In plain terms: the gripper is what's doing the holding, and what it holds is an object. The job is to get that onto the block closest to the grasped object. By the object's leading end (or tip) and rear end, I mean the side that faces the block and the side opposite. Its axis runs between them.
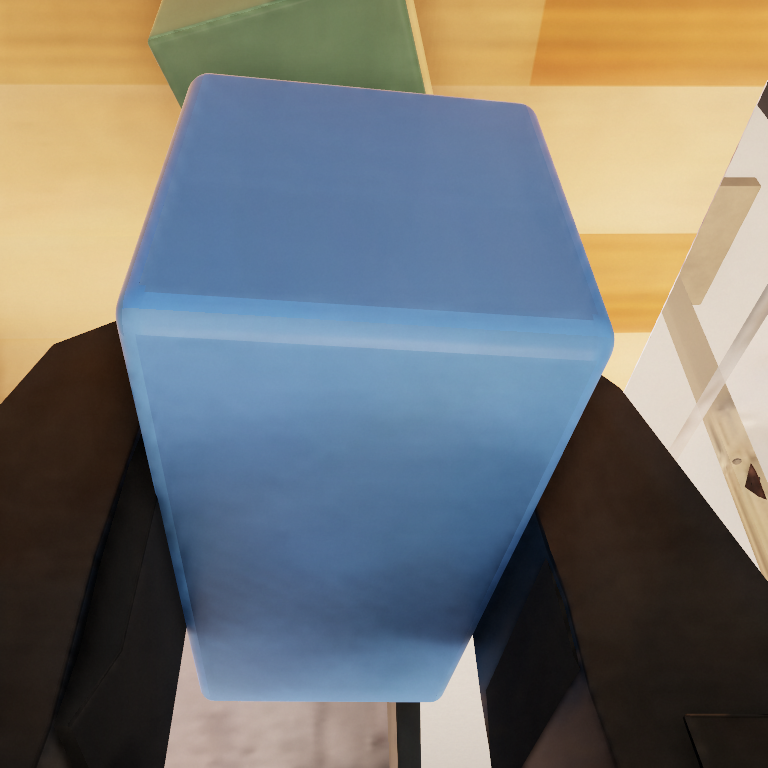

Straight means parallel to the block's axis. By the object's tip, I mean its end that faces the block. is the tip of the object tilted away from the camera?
yes

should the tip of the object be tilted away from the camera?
no

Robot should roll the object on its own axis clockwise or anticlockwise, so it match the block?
anticlockwise

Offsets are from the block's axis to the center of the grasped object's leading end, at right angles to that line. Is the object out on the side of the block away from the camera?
No
